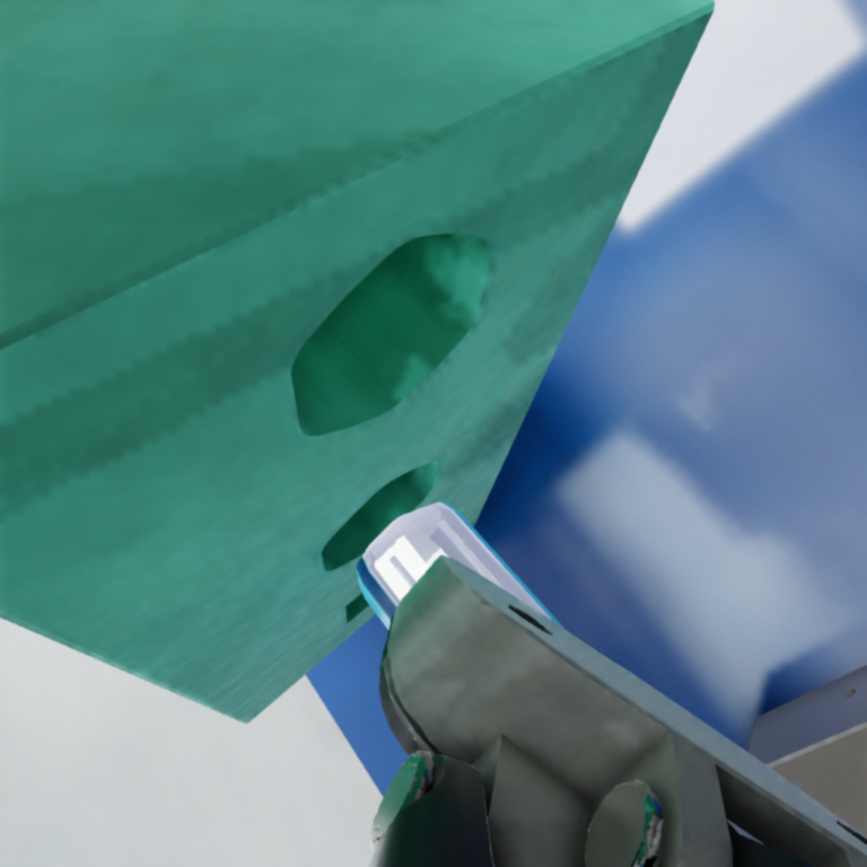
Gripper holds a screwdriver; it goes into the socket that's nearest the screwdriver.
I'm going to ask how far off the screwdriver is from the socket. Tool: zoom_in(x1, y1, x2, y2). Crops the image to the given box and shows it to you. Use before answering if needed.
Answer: zoom_in(250, 400, 480, 630)
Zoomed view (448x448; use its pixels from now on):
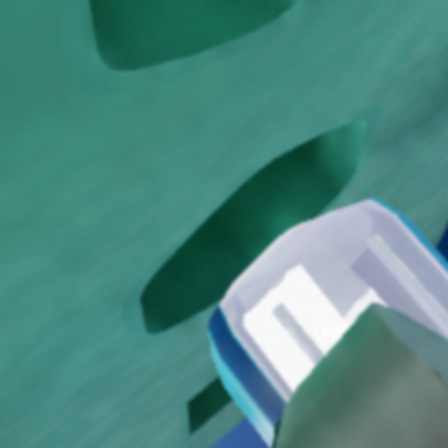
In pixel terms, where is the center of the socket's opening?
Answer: [257, 228]
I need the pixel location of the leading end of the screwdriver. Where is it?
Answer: [284, 263]
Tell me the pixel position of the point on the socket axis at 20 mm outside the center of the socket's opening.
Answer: [397, 386]
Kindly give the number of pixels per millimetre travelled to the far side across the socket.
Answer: 2.7
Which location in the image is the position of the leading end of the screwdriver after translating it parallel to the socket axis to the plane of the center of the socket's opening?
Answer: [254, 230]
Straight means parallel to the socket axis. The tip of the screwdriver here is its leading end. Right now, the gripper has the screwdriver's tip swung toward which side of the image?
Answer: Right
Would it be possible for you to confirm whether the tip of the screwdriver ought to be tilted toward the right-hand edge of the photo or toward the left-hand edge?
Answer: It ought to be tilted toward the left-hand edge.
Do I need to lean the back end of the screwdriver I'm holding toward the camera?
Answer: No.
